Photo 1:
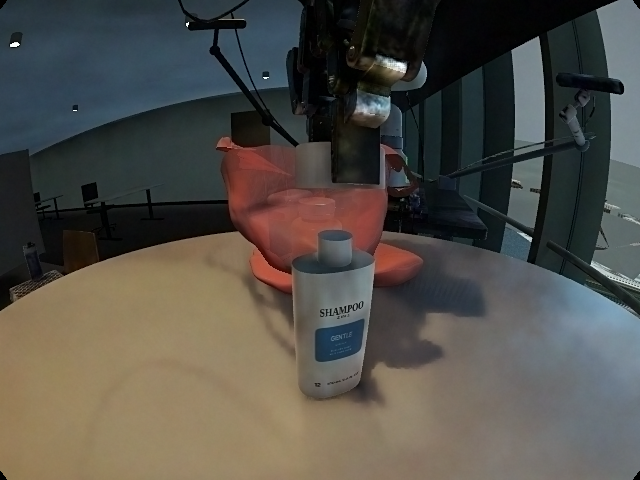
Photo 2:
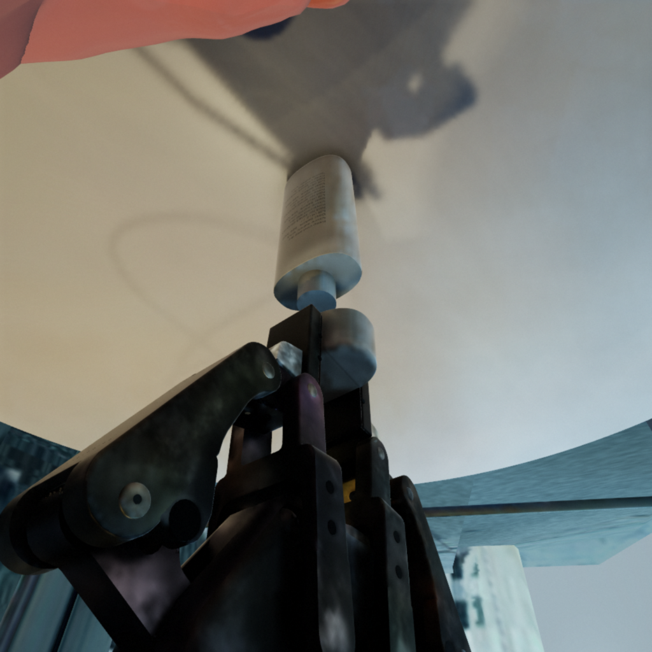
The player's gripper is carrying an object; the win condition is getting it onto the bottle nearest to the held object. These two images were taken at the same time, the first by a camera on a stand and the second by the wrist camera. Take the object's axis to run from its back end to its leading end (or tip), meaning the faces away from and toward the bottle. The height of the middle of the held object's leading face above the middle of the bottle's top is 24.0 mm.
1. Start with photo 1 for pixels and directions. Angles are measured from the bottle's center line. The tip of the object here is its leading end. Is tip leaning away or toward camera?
toward

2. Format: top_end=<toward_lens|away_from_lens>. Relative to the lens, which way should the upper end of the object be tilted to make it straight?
top_end=toward_lens

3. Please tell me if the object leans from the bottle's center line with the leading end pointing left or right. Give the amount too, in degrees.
1 deg right

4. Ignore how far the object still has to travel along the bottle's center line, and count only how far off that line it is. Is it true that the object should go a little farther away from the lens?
No
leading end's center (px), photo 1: [341, 188]
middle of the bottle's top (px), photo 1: [335, 234]
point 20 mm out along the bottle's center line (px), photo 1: [336, 196]
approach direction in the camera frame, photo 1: [-0.01, 0.94, 0.35]
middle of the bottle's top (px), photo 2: [316, 304]
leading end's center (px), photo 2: [321, 342]
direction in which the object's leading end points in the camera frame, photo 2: [0.04, -0.64, 0.77]
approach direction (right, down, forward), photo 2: [-0.01, -0.74, 0.67]
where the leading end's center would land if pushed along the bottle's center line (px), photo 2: [321, 301]
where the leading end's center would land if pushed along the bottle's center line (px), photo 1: [339, 234]
